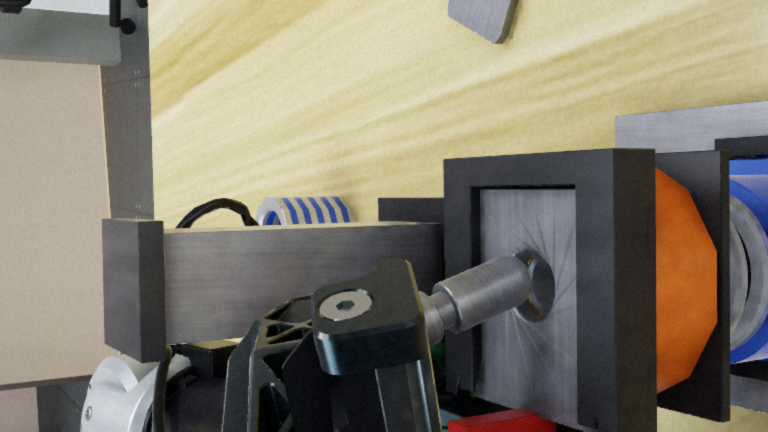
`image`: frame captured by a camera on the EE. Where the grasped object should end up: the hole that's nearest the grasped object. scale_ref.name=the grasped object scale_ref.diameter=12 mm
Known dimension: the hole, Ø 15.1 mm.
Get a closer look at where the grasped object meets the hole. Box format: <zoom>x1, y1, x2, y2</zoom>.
<zoom>410, 180, 610, 380</zoom>
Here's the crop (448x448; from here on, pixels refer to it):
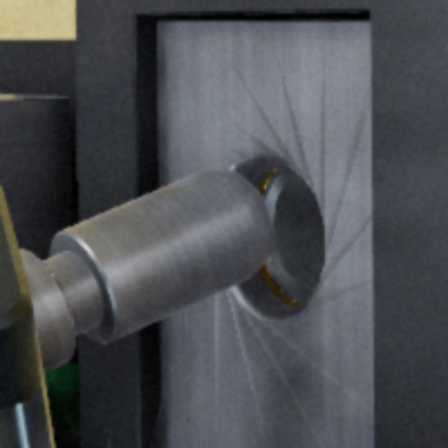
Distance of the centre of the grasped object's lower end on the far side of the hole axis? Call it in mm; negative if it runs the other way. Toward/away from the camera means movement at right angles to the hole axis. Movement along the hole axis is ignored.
0.5
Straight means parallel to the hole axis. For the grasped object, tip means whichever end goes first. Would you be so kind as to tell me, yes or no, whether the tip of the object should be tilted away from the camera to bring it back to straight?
Yes
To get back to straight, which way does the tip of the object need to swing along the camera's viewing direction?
Away from the camera
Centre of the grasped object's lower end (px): [245, 215]
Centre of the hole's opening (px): [268, 237]
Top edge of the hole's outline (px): [260, 157]
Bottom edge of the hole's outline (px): [275, 317]
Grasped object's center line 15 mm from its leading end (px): [125, 268]
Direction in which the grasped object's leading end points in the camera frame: [0.86, -0.33, 0.39]
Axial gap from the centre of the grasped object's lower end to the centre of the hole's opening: 2.3 mm
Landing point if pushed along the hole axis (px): [262, 214]
